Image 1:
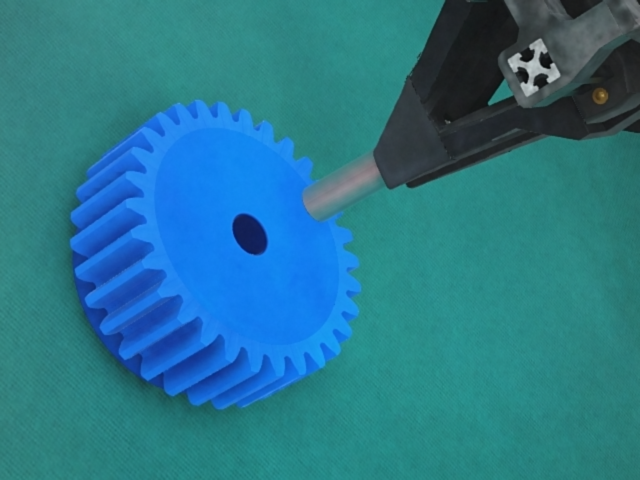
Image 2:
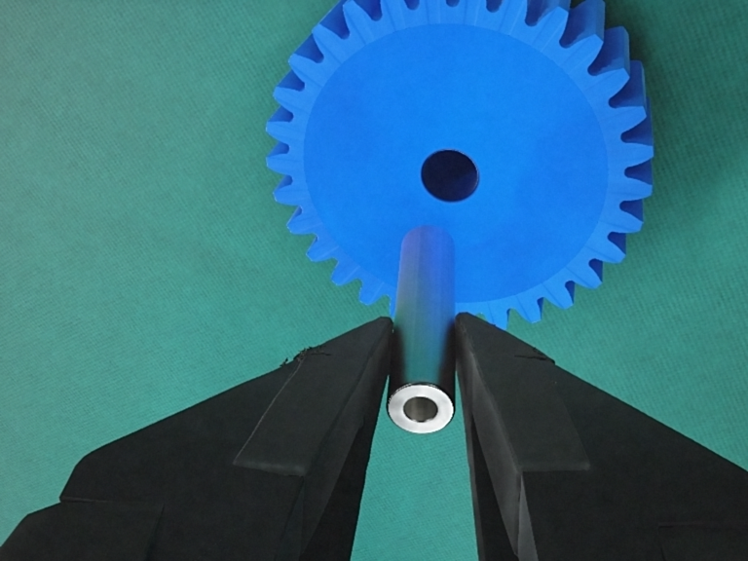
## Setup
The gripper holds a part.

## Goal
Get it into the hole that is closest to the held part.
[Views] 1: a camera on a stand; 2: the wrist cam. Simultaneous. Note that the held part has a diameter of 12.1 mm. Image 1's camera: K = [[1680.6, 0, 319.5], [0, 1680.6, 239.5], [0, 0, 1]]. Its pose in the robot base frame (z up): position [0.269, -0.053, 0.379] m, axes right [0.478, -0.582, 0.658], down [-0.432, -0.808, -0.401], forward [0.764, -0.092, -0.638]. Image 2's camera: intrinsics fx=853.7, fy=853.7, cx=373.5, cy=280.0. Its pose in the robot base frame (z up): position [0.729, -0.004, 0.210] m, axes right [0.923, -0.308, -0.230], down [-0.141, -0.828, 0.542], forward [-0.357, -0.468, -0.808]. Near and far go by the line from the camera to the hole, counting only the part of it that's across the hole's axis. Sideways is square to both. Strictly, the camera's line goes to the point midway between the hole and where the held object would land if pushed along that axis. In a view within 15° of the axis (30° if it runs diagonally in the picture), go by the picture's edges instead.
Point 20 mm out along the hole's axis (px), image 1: (290, 208)
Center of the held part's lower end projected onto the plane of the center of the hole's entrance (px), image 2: (449, 187)
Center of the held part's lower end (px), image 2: (428, 247)
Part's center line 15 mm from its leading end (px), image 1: (350, 184)
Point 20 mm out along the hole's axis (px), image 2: (436, 214)
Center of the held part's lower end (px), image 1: (314, 205)
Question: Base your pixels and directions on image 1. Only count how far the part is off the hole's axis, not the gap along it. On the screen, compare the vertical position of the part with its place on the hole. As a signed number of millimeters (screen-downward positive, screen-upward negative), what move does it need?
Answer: -3 mm
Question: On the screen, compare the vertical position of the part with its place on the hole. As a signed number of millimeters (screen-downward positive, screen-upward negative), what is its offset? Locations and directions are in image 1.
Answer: +3 mm
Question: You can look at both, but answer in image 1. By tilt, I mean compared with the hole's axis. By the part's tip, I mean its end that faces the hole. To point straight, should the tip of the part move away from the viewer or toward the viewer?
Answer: away
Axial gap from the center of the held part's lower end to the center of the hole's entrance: 30 mm
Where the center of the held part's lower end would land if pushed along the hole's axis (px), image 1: (254, 243)
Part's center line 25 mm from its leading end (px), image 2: (425, 313)
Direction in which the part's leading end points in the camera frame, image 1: [-0.75, 0.42, 0.51]
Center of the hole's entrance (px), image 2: (449, 176)
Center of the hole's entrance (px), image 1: (250, 234)
